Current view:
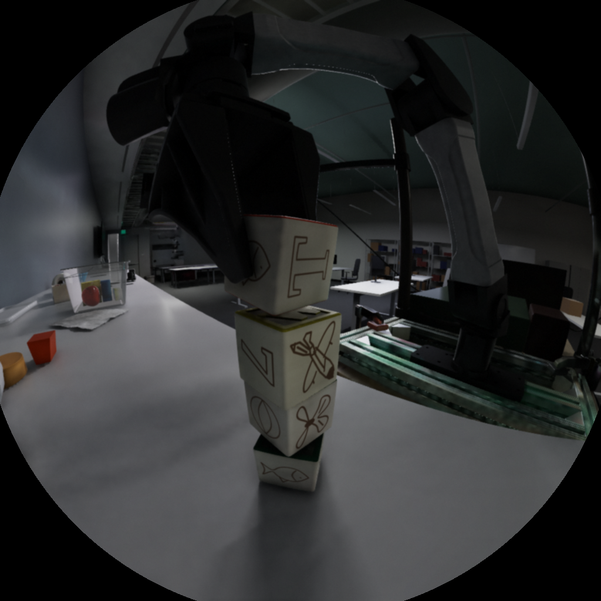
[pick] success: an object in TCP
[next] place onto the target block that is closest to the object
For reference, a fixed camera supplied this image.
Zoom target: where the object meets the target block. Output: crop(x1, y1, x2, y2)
crop(160, 150, 370, 360)
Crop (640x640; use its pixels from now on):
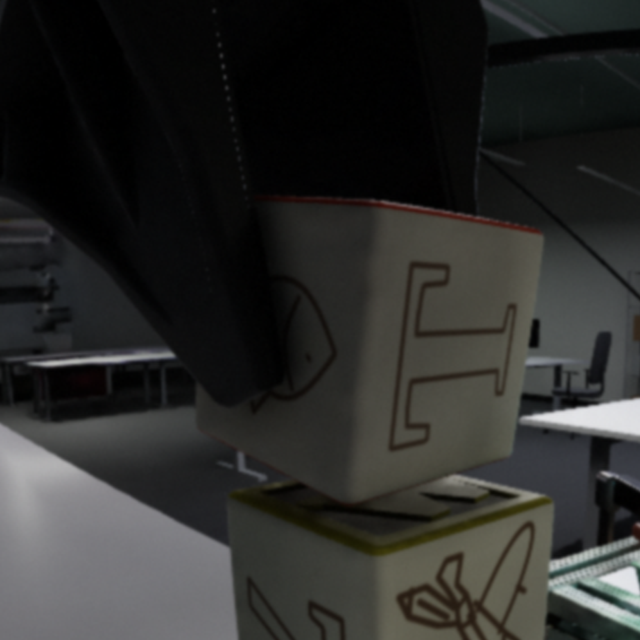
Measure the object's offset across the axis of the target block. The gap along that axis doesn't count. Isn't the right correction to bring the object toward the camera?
Yes
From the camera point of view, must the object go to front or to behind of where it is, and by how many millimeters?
To front, 5.9 mm
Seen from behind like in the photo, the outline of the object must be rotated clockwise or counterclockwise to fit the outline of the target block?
clockwise
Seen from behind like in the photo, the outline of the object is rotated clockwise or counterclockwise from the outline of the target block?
counterclockwise
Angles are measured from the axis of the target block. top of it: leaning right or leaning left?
right
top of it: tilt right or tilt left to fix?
left
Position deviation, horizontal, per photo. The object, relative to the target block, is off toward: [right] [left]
Left
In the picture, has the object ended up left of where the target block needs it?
Yes
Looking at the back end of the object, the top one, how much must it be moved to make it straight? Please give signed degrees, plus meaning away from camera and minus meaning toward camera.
+8°
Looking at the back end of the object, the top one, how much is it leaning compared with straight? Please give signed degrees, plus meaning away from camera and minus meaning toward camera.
-8°
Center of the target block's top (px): (388, 493)
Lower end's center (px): (352, 445)
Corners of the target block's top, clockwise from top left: (221, 490), (395, 458), (559, 495), (376, 553)
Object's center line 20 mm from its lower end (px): (368, 290)
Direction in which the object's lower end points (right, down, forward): [-0.12, 0.94, 0.32]
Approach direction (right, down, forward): [-0.02, 0.98, 0.21]
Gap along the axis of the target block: 5.0 mm
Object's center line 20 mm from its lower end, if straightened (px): (353, 288)
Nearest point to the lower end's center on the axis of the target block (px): (388, 454)
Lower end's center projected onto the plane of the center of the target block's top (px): (353, 482)
